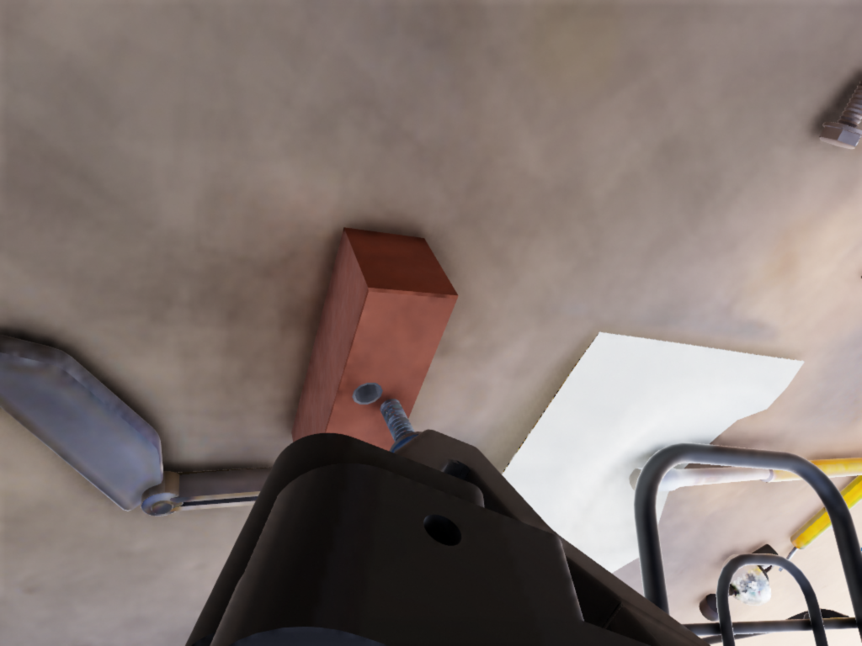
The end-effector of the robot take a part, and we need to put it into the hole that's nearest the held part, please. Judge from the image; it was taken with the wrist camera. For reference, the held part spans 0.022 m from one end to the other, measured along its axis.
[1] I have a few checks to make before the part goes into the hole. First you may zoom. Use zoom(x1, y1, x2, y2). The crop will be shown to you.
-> zoom(340, 370, 440, 470)
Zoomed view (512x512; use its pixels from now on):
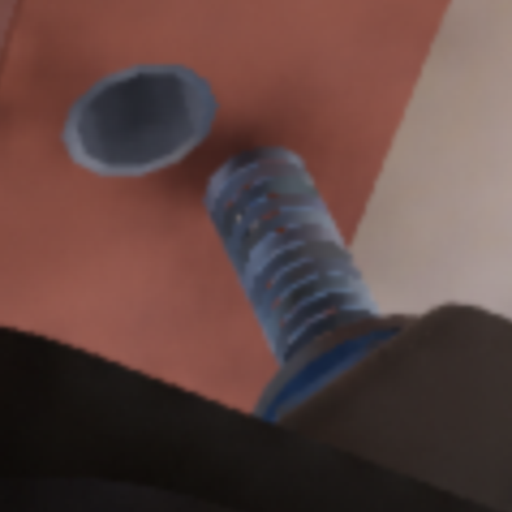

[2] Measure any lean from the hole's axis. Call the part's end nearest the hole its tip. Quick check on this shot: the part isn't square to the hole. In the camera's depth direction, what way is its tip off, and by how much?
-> Away from the camera, 6°

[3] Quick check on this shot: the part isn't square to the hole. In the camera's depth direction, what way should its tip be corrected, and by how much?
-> Toward the camera, 6°

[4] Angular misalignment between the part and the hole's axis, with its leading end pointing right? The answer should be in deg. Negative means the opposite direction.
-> -4

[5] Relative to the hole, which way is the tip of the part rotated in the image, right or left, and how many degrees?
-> Left, 4 degrees

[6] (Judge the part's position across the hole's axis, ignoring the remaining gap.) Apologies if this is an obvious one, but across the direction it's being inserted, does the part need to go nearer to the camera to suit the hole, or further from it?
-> nearer

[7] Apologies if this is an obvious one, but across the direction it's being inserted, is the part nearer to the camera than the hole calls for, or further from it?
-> further

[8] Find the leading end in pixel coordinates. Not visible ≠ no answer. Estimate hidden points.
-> [256, 189]

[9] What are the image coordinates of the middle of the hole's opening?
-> [140, 120]

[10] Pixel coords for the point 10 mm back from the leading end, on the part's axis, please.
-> [317, 313]

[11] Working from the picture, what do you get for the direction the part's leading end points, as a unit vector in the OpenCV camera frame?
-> [-0.36, -0.50, 0.79]

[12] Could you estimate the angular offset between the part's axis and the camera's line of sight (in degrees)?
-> 43

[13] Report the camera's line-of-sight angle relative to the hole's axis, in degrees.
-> 47

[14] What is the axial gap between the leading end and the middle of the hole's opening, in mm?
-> 2.1

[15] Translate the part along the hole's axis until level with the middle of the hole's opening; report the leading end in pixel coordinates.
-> [246, 161]
